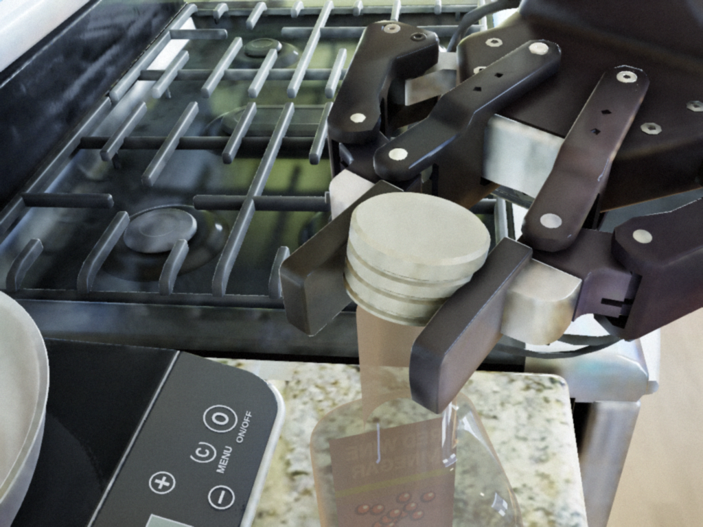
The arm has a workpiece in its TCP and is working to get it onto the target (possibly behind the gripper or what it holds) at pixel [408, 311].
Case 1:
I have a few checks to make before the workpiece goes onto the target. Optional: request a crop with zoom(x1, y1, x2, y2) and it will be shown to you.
zoom(260, 180, 480, 400)
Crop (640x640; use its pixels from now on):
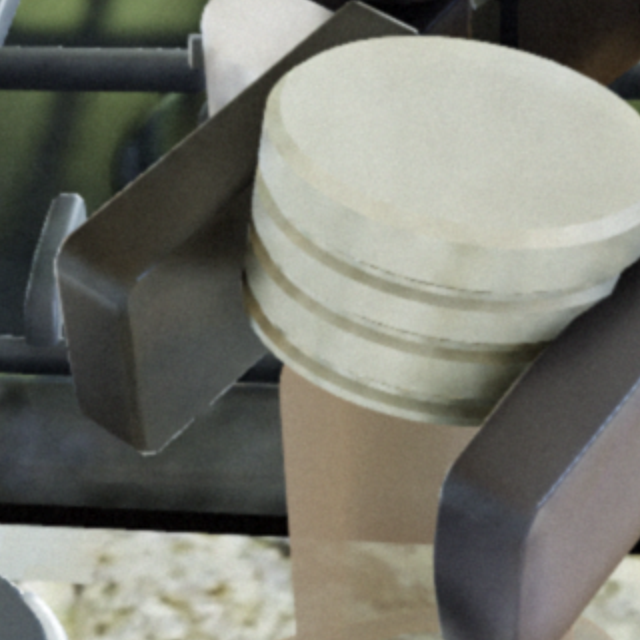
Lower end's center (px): x=433, y=309
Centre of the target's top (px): x=431, y=383
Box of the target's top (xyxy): [279, 287, 587, 491]
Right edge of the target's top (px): x=587, y=382
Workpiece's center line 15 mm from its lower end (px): x=465, y=147
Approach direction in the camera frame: [0.06, 0.79, 0.61]
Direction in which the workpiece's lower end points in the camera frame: [-0.12, 0.84, 0.53]
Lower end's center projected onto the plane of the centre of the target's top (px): x=433, y=377
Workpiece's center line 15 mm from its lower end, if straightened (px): x=431, y=156

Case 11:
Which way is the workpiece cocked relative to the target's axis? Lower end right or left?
Left

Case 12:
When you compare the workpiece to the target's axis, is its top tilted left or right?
Right

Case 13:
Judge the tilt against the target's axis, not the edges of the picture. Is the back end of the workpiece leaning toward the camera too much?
No

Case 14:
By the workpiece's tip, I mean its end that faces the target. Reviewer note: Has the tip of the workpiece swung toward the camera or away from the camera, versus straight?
The tip has swung 6° toward the camera.

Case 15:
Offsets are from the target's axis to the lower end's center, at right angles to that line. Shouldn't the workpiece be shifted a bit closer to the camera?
Yes

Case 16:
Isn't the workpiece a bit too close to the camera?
No
